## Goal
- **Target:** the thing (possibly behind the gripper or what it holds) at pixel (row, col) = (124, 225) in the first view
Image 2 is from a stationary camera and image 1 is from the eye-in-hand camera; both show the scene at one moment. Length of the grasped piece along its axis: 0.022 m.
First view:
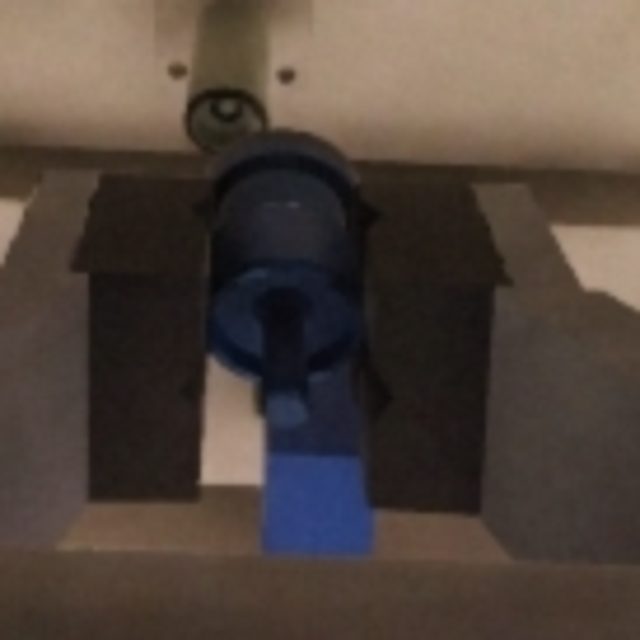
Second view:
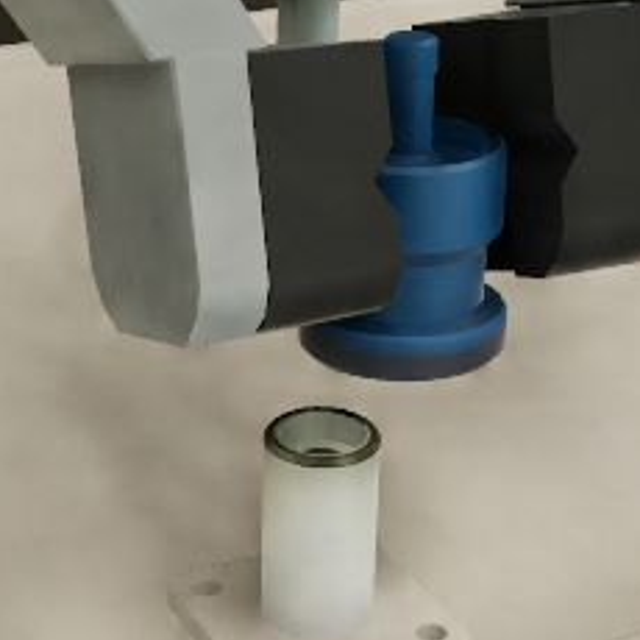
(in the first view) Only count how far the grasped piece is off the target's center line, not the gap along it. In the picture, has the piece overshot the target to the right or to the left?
It has overshot to the right.

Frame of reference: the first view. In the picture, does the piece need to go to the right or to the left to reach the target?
It needs to go to the left.

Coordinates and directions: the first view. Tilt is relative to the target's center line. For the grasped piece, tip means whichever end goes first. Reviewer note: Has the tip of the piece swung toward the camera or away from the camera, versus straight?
The tip has swung 4° away from the camera.

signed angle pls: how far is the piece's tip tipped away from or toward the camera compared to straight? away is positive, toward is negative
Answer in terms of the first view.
+4°

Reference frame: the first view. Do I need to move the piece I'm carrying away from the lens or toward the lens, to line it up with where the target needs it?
I need to move it toward the lens.

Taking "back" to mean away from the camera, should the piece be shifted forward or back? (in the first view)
forward
